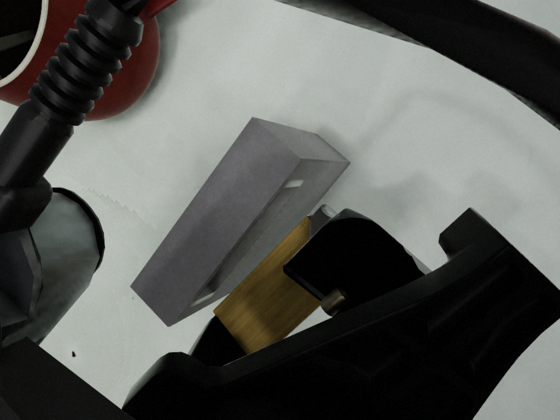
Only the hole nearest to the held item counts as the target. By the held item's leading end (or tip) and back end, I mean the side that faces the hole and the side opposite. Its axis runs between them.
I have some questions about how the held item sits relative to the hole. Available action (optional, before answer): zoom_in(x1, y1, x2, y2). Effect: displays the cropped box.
zoom_in(120, 110, 370, 360)
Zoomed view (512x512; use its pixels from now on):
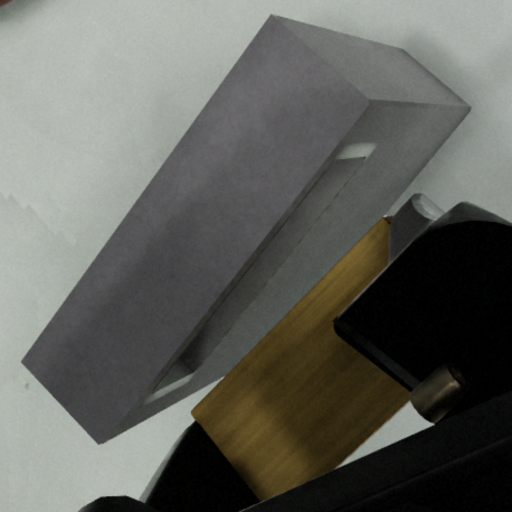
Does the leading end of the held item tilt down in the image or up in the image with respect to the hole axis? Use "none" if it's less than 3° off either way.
up
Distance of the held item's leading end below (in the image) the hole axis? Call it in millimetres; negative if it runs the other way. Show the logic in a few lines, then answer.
Leading end at (295, 313), hole at (258, 275)
Gap along the axis ≈ 10.3 mm
Pushed straight in, it lands at (259, 278)
Its miss has a component of 1.3 px down in the image
Scale that way ≈ 5.02 px/mm
Offset = 1.3 / 5.02 = 0.3 mm
Final answer: 0.3
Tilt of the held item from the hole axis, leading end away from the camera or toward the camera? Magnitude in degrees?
0°
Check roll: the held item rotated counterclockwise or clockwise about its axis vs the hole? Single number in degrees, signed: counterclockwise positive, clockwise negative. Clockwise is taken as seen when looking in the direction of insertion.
0
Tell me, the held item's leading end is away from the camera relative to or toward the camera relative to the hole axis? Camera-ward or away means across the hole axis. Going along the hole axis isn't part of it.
away
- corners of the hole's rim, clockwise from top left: (335, 159), (367, 156), (194, 371), (150, 394)
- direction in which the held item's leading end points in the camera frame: [-0.65, -0.72, 0.22]
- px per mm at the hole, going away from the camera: 1.1
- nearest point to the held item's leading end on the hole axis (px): (295, 310)
